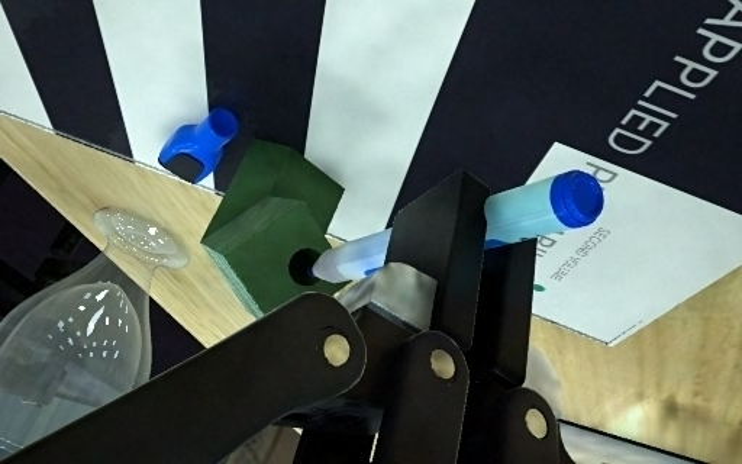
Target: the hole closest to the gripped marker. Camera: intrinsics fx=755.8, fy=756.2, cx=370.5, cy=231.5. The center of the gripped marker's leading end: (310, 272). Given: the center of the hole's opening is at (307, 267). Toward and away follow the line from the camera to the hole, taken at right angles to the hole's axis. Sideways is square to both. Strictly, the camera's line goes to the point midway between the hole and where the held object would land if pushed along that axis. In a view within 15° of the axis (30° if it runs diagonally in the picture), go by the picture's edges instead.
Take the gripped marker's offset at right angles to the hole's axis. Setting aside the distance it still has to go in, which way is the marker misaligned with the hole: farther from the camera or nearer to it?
Nearer
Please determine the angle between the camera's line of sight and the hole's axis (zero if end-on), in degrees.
18
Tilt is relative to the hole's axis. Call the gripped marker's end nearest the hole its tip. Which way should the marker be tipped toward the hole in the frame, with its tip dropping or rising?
rising
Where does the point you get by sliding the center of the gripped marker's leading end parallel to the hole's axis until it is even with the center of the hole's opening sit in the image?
(298, 267)
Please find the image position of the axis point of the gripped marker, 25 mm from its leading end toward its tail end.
(357, 258)
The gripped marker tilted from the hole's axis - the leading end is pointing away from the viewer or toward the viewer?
Toward
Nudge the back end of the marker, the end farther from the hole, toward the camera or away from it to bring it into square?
Toward the camera
